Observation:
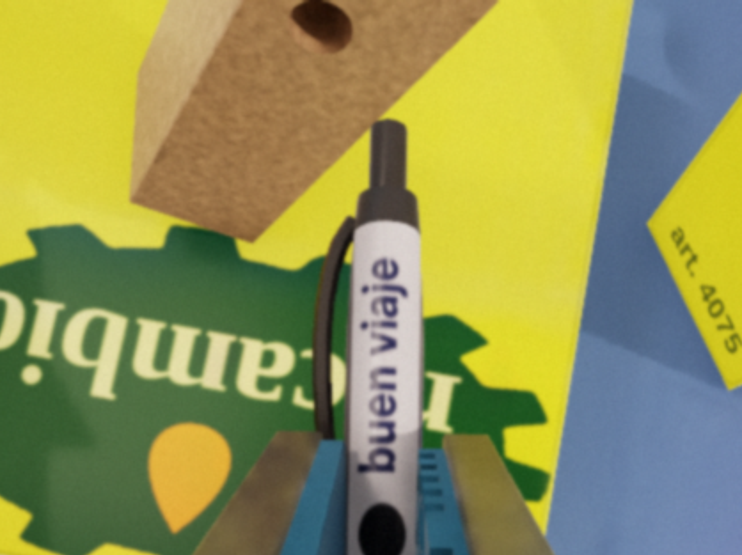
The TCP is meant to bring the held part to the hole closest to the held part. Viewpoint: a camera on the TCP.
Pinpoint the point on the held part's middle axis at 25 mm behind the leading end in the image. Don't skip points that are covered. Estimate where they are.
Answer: (385, 308)

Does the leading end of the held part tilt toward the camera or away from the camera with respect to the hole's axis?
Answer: toward

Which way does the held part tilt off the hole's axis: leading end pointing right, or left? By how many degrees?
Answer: 1° left

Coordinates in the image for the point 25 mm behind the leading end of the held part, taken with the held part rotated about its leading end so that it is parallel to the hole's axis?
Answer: (384, 304)

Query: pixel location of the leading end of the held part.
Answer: (388, 130)

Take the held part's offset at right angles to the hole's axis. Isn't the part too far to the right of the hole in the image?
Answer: Yes

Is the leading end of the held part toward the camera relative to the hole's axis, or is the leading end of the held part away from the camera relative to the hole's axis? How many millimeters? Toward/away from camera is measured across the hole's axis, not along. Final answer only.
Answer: 3.7 mm toward

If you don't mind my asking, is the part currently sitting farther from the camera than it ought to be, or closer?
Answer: closer

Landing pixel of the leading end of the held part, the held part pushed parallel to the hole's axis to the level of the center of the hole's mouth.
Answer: (392, 13)

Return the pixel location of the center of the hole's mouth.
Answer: (320, 28)
